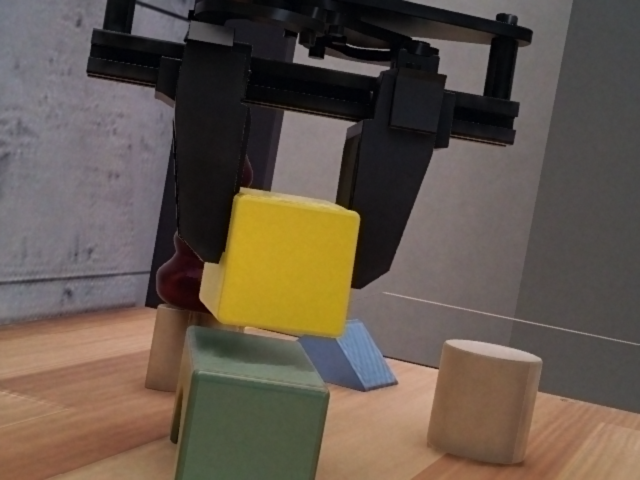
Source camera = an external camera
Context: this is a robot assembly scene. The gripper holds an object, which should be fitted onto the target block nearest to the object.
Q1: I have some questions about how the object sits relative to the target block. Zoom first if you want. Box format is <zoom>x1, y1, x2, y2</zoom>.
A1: <zoom>50, 140, 380, 470</zoom>
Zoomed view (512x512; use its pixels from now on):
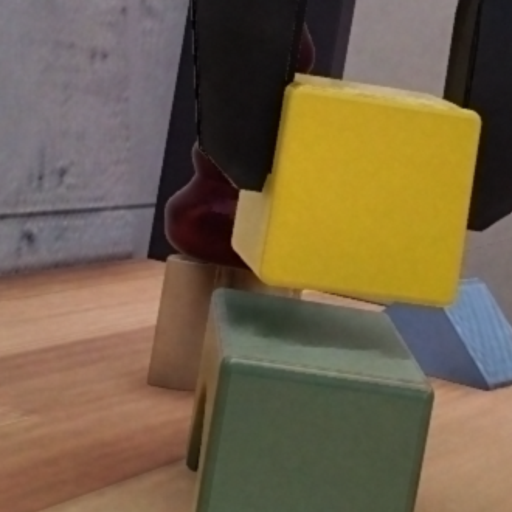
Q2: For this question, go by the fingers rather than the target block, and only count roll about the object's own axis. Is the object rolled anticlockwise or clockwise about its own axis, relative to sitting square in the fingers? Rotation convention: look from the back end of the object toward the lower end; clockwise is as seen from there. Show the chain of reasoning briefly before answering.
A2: Across its lower end, its midline runs from (243, 266) to (431, 291)
Square in the fingers, that would run from (241, 265) to (433, 293)
So it's rolled about 7° anticlockwise
=> Anticlockwise
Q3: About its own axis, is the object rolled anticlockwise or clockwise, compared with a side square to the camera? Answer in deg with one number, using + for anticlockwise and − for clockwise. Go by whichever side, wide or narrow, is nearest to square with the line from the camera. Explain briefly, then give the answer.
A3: Across its lower end, its midline runs from (243, 266) to (431, 291)
Square to the camera, that would run from (242, 263) to (434, 295)
So it's rolled about 13° anticlockwise
=> 13
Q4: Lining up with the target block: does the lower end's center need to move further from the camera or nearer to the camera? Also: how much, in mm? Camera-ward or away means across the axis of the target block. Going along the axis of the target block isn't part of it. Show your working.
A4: Lower end at (338, 279), target block at (315, 331)
Gap along the axis ≈ 8.3 mm
Pushed straight on, it lands at (329, 333)
Its miss has a component of 0.3 px further from the camera
Scale that way ≈ 1.09 px/mm
Offset = 0.3 / 1.09 = 0.3 mm
=> Nearer, 0.3 mm
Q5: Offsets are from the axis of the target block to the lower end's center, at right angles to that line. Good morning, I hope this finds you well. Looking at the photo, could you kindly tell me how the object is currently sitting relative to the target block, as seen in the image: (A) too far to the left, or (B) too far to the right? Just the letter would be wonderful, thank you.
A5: B
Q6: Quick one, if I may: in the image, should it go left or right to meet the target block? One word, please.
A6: left
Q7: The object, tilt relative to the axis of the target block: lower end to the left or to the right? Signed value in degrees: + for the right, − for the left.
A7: 0
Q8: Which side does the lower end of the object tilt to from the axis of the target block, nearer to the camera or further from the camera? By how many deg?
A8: Further, 1°
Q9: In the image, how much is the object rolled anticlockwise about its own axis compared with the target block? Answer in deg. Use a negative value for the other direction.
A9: 7
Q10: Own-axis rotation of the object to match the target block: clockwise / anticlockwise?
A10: Clockwise
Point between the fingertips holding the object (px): (353, 205)
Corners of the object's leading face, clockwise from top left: (228, 250), (409, 274), (455, 310), (258, 284)
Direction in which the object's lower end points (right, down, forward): [-0.17, 0.98, 0.08]
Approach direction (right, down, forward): [-0.17, 0.98, 0.07]
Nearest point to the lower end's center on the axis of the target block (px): (324, 277)
